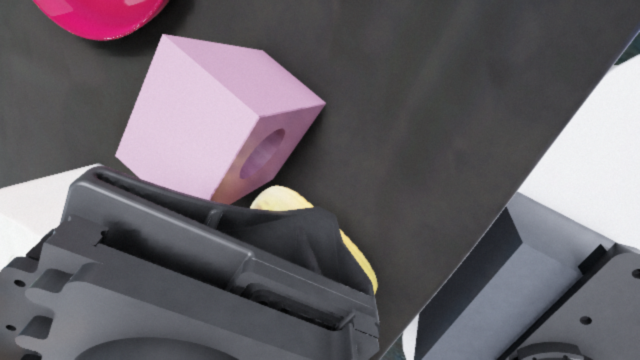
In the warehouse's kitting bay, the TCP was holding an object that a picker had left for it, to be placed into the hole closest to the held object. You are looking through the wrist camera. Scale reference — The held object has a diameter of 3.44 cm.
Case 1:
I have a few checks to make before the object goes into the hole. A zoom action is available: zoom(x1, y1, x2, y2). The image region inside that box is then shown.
zoom(140, 80, 300, 240)
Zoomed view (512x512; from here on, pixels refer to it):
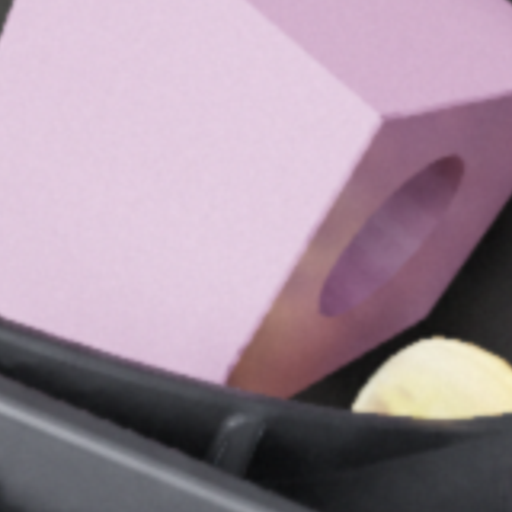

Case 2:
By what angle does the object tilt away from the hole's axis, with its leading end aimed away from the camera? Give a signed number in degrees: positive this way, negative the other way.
1

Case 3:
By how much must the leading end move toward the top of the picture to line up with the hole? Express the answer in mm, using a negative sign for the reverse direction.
21.1
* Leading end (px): [374, 378]
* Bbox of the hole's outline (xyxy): [318, 154, 464, 316]
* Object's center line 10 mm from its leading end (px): [416, 413]
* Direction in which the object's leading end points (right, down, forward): [-0.77, -0.63, 0.09]
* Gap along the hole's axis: 13.3 mm
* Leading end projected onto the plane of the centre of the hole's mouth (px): [320, 330]
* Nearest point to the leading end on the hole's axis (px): [449, 285]
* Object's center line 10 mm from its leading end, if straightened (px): [415, 414]
